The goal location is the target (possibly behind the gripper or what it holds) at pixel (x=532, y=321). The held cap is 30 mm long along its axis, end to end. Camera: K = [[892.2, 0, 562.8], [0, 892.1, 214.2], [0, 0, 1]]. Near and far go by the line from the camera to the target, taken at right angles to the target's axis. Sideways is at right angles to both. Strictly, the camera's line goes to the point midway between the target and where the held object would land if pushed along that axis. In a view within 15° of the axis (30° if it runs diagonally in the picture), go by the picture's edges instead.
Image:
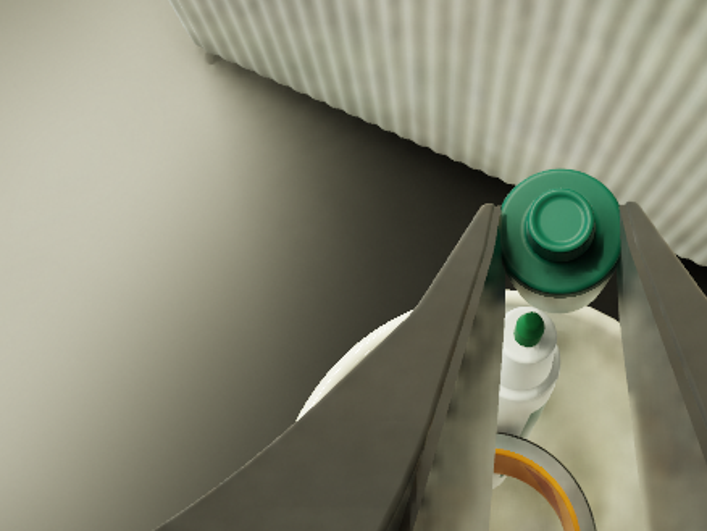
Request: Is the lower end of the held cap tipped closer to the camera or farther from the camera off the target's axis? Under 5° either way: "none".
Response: Farther
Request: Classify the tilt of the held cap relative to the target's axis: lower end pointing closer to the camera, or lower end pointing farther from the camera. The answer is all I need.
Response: Farther
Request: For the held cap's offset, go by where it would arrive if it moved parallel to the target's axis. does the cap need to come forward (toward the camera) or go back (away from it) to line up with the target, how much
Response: forward, 8.8 mm
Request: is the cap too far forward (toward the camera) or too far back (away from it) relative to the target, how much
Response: too far back, 8.8 mm
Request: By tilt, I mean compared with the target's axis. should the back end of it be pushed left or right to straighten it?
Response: right
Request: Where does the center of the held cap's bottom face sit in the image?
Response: [559, 265]
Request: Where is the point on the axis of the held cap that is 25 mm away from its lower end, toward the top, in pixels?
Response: [558, 225]
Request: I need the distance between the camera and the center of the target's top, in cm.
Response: 15.7 cm
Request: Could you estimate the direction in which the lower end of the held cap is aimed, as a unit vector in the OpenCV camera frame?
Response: [0.00, 0.28, 0.96]
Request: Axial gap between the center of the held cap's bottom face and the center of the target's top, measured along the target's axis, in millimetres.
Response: 7.1 mm
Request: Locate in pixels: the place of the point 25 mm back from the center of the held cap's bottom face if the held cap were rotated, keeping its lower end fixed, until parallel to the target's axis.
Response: [588, 212]
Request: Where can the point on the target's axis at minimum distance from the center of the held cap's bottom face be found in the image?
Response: [539, 310]
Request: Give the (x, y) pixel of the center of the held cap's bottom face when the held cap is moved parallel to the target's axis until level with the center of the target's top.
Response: [552, 277]
